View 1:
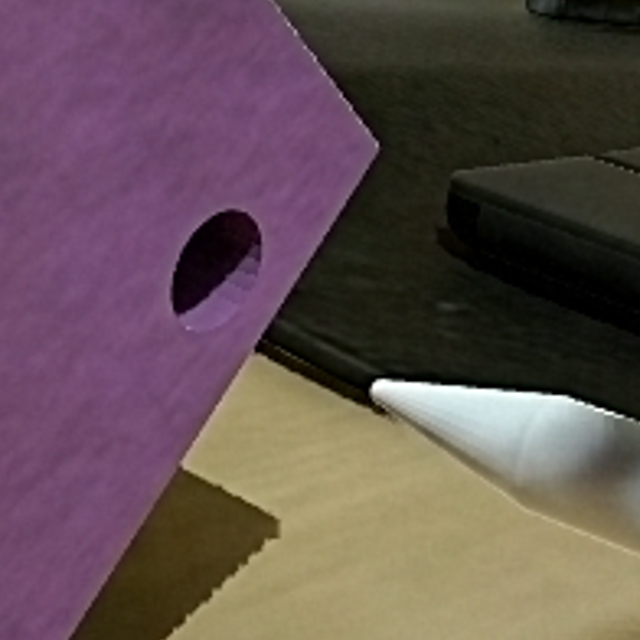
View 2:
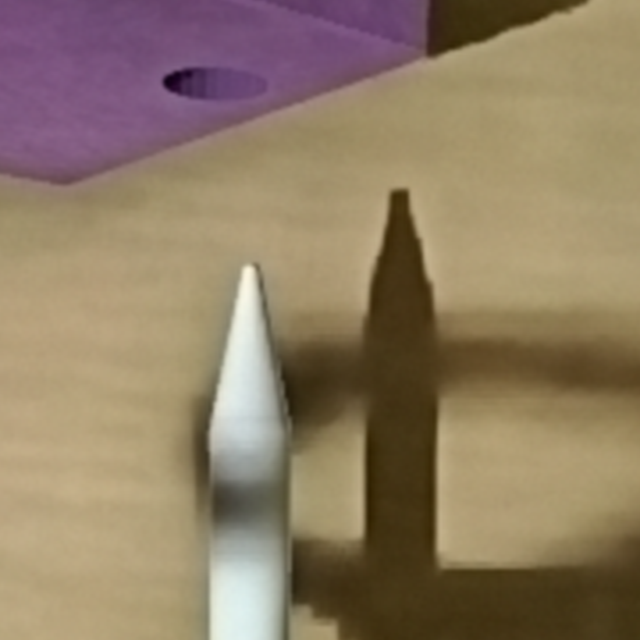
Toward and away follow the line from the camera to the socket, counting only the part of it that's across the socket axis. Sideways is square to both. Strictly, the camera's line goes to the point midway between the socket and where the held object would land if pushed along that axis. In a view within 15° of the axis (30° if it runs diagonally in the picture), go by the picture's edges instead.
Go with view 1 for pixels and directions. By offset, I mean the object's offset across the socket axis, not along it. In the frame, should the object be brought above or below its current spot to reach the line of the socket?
Above
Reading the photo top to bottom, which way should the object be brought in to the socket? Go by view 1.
Toward the top
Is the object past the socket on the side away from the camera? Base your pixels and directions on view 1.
Yes
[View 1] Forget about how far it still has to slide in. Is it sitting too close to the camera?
No
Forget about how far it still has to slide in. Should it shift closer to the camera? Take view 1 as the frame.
Yes
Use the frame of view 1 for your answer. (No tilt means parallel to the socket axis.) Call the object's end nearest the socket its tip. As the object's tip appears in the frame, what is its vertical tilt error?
Tip tilted down
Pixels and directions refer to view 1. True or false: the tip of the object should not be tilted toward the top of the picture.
False
